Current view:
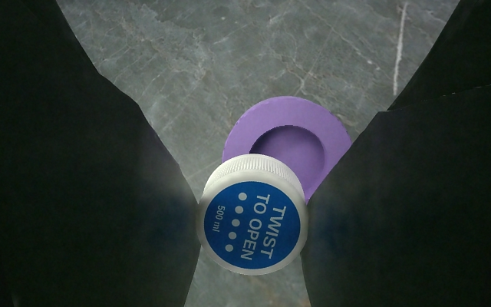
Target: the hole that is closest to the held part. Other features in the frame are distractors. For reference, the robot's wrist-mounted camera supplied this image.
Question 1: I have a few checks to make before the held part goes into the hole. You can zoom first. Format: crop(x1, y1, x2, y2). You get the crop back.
crop(150, 37, 420, 307)
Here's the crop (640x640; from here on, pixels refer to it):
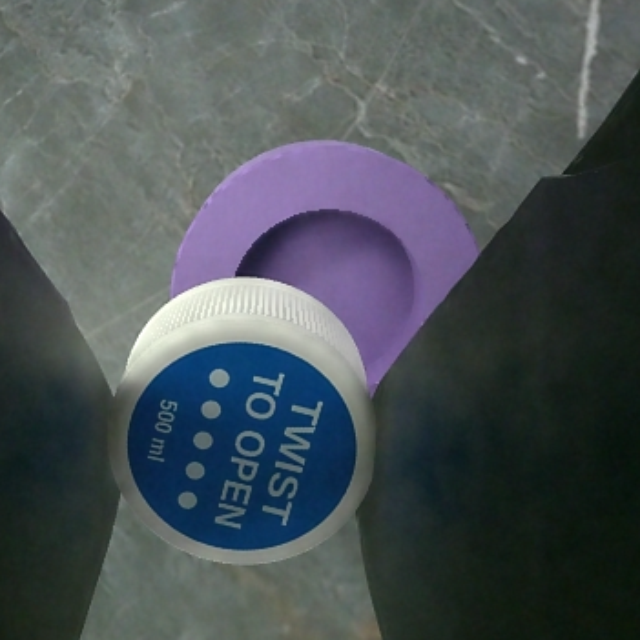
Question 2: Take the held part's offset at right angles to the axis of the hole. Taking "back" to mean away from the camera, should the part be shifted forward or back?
forward
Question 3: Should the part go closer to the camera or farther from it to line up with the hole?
Closer
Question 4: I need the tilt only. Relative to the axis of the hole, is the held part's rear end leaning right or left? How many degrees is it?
0°
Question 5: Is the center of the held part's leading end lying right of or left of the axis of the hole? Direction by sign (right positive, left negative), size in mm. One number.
-13.1
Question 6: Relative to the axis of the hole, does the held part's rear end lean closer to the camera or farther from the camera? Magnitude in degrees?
farther, 2°
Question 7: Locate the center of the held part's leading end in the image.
(244, 392)
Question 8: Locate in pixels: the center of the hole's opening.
(326, 305)
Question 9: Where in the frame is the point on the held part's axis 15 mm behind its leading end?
(241, 447)
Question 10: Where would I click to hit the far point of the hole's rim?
(334, 395)
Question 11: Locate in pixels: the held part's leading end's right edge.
(365, 381)
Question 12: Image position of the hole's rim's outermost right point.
(424, 296)
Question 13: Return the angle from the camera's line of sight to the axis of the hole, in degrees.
16°
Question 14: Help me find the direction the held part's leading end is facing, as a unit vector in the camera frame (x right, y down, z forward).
[0.05, -0.25, 0.97]
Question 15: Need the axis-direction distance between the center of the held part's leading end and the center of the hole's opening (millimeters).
34.5 mm
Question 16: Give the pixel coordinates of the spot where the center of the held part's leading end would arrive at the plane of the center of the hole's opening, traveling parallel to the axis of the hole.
(250, 318)
